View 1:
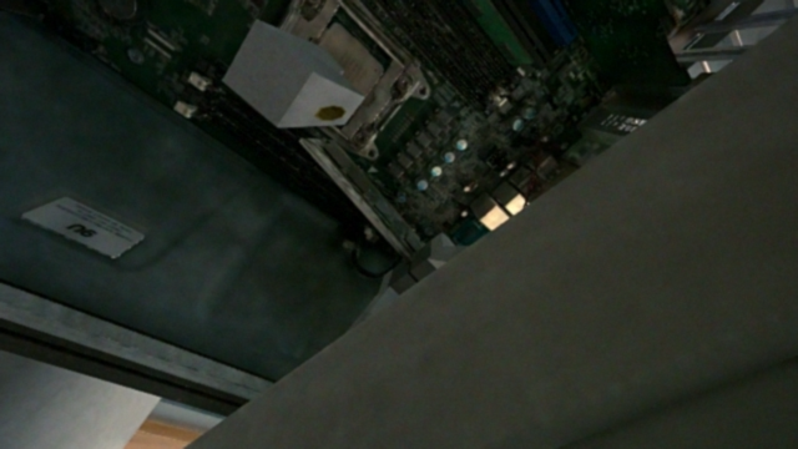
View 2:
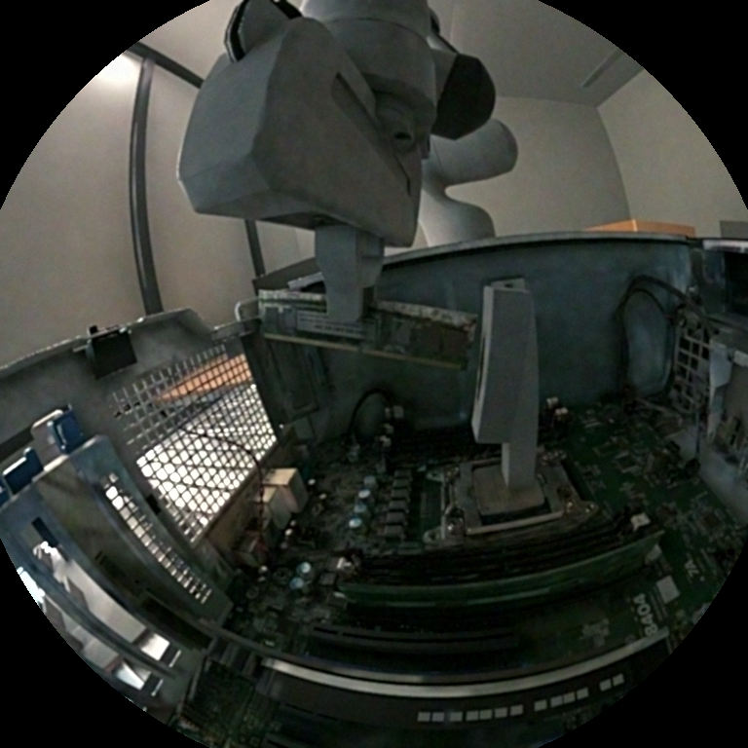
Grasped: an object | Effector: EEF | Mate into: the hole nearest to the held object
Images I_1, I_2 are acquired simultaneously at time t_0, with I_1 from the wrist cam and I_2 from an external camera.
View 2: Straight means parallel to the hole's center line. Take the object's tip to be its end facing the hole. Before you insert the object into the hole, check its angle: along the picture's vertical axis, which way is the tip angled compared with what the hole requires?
Down
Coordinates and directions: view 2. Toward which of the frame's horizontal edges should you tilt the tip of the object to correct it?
Toward the top edge
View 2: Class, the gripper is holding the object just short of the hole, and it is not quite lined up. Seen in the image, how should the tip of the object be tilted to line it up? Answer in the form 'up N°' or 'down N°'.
up 8°
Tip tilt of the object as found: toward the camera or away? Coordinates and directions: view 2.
As found, the tip is tilted 4° toward the camera.
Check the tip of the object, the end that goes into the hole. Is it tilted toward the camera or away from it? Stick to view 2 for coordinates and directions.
Toward the camera
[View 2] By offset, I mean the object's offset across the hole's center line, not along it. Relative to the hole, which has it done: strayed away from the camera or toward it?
away
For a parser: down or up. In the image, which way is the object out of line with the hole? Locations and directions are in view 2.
up
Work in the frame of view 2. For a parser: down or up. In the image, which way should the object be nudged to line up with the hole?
down
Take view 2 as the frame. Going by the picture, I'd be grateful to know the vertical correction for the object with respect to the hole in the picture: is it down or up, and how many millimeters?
Down, 13 mm
